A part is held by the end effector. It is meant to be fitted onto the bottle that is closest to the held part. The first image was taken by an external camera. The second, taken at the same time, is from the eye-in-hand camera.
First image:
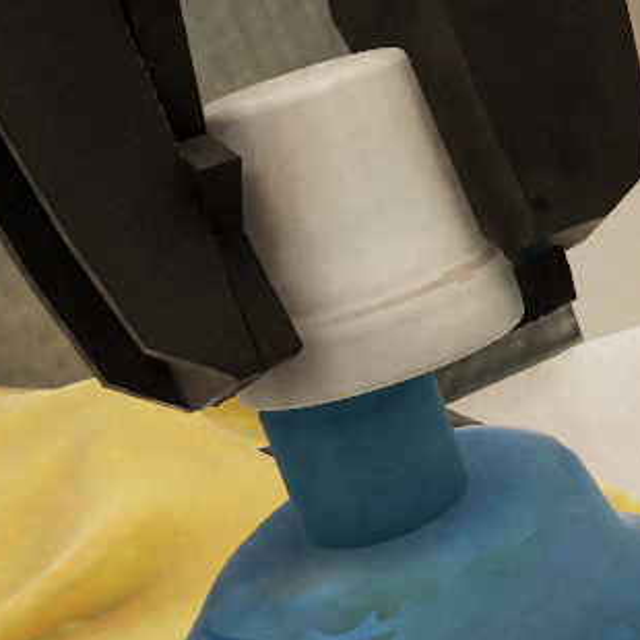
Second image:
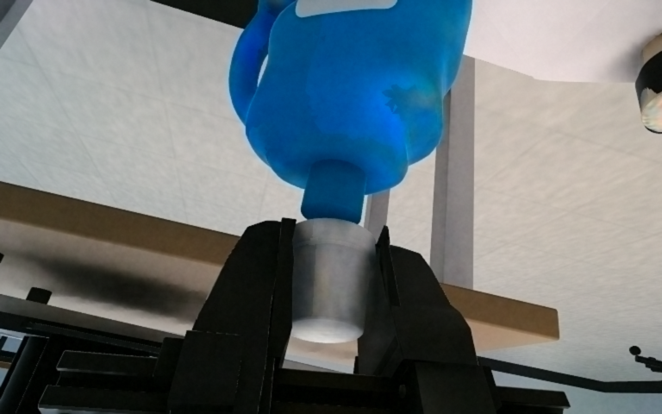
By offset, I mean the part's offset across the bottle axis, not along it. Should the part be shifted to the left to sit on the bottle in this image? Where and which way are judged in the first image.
Yes
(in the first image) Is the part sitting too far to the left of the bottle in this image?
No
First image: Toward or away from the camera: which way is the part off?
Toward the camera
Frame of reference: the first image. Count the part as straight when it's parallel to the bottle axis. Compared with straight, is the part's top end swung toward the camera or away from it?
The top end is swung away from the camera.
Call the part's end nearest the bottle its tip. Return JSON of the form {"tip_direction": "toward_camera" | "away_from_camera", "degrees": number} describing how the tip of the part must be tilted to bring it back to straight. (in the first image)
{"tip_direction": "away_from_camera", "degrees": 10}
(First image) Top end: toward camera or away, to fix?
toward
